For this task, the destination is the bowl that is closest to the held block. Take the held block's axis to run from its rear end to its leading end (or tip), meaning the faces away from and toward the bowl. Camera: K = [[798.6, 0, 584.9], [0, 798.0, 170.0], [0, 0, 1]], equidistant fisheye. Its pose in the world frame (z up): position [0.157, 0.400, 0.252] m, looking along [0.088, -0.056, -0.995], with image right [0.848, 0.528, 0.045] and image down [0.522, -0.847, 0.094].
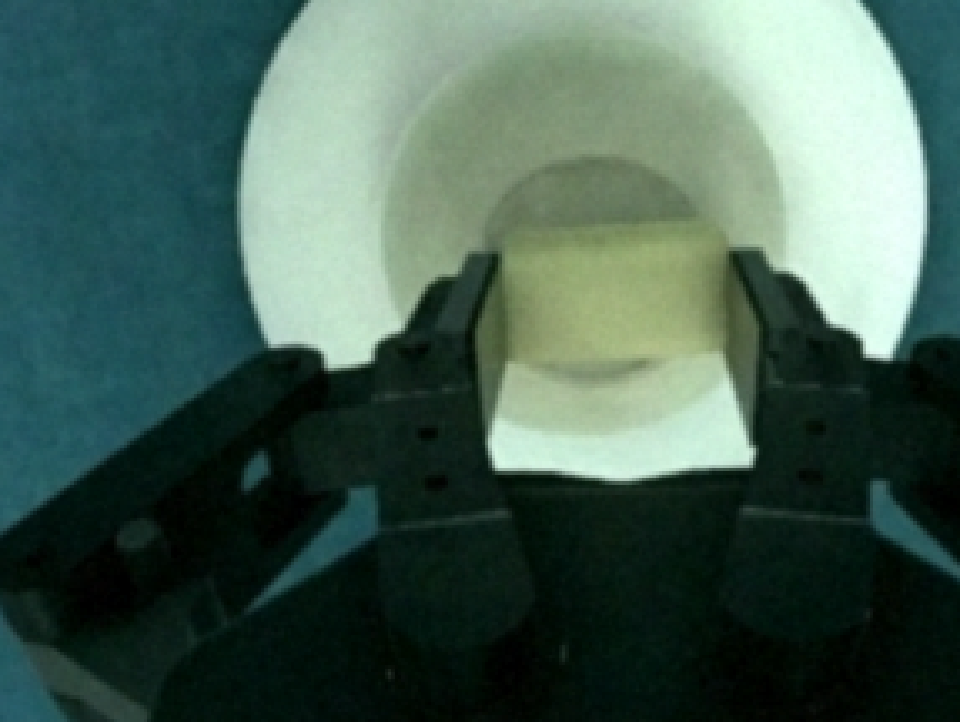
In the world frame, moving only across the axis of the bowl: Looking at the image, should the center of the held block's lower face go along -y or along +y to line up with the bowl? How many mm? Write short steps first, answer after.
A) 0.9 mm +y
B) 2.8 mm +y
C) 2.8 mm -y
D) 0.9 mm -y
Move right ≈ -3.7 mm, along [0.85, 0.53, 0.00]
Move down in the image ≈ 1.0 mm, along [0.53, -0.85, 0.00]
y: -3.7 × 0.53 + 1.0 × -0.85 = -2.8 mm
=> C
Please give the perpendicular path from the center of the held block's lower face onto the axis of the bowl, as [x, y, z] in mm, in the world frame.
[-2.6, -2.8, 0.0]
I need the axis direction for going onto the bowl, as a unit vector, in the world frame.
[0.00, 0.00, -1.00]
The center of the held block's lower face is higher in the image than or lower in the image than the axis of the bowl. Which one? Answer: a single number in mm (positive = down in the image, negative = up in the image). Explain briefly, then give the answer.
Leading end at [614, 279], bowl at [593, 273]
Gap along the axis ≈ 10.1 mm
Pushed straight on, it lands at [610, 268]
Its miss has a component of 4.6 px up in the image
Scale that way ≈ 4.51 px/mm
Offset = 4.6 / 4.51 = 1.0 mm
=> -1.0
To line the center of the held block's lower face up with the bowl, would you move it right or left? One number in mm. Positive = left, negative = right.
+3.7
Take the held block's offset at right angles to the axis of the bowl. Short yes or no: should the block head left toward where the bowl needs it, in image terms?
Yes
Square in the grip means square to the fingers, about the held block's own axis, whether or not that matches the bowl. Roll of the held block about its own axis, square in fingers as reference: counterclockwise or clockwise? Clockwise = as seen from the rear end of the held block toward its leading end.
counterclockwise
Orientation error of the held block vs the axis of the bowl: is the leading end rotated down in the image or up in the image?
up
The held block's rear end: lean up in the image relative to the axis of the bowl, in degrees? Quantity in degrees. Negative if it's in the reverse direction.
-6
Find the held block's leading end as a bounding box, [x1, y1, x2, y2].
[504, 215, 719, 338]
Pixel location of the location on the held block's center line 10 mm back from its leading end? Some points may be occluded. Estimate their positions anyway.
[615, 296]
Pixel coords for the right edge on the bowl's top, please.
[707, 271]
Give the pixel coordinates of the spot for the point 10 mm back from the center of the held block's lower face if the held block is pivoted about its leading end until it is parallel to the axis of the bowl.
[618, 291]
